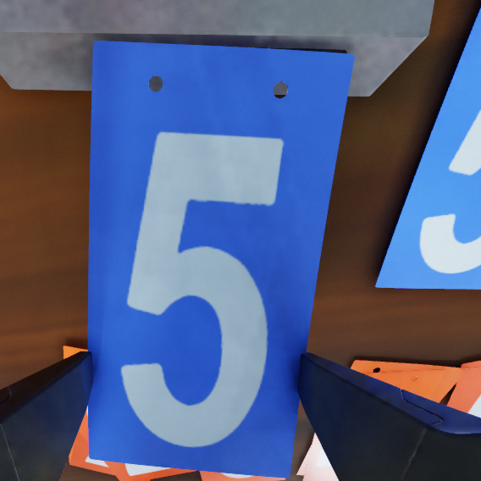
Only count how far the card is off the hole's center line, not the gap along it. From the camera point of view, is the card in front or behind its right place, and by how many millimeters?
In front, 6 mm
